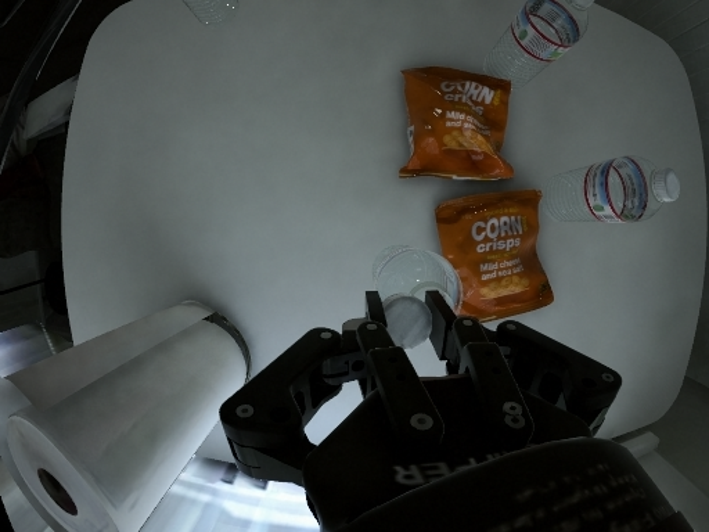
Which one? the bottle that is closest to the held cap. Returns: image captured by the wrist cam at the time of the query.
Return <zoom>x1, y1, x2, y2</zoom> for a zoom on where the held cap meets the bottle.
<zoom>290, 230, 500, 440</zoom>
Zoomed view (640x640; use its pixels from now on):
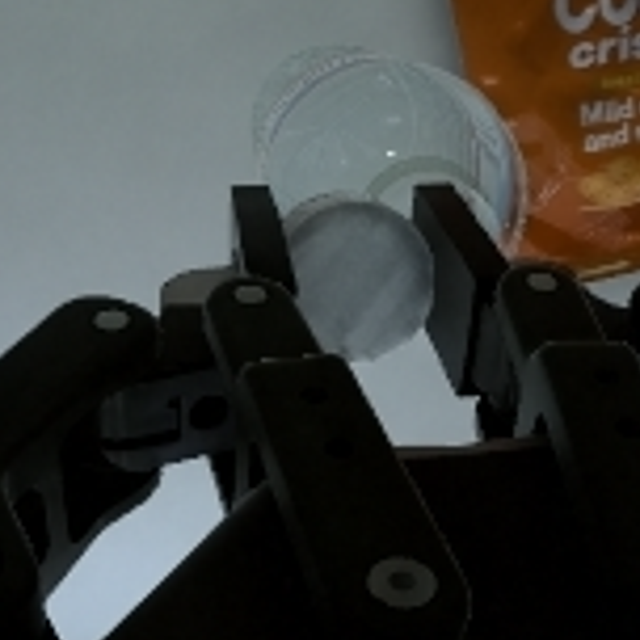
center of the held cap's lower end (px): (340, 270)
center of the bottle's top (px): (425, 228)
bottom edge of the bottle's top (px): (421, 298)
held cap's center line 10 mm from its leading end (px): (351, 280)
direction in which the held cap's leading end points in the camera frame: [-0.03, -0.02, 1.00]
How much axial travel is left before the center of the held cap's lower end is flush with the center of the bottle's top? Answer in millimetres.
Hard to tell at this size: about 20 to 41 mm. A closer look would settle it.
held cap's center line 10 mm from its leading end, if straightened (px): (347, 286)
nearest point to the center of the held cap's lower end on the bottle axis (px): (453, 260)
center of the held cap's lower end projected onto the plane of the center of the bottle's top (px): (325, 236)
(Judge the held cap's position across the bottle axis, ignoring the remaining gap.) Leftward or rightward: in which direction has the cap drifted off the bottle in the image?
Leftward
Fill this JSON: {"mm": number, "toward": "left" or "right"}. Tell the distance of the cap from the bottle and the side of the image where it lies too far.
{"mm": 20.6, "toward": "left"}
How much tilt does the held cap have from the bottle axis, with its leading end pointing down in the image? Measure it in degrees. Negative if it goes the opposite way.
5
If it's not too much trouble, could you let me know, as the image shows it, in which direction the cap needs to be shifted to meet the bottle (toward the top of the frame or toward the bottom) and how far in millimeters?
Toward the top of the frame, 1.4 mm
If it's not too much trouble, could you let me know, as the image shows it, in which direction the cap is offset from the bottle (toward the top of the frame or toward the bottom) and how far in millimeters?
Toward the bottom of the frame, 1.4 mm
